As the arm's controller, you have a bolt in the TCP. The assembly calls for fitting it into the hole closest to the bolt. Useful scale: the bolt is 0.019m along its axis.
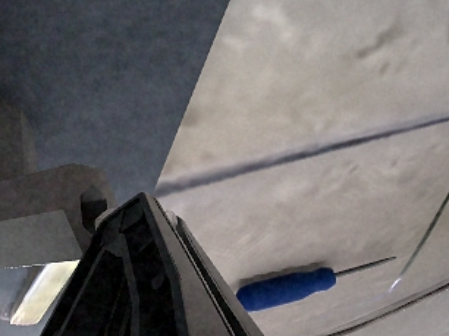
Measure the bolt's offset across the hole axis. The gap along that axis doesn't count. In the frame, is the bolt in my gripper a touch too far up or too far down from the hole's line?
down
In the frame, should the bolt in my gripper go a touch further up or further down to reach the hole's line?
up
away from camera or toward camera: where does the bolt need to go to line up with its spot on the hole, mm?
away from camera, 2.2 mm
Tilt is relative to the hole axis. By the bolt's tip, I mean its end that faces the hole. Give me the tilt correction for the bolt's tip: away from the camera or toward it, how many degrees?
Toward the camera, 14.8°
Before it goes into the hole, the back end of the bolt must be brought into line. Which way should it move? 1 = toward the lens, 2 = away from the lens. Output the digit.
2
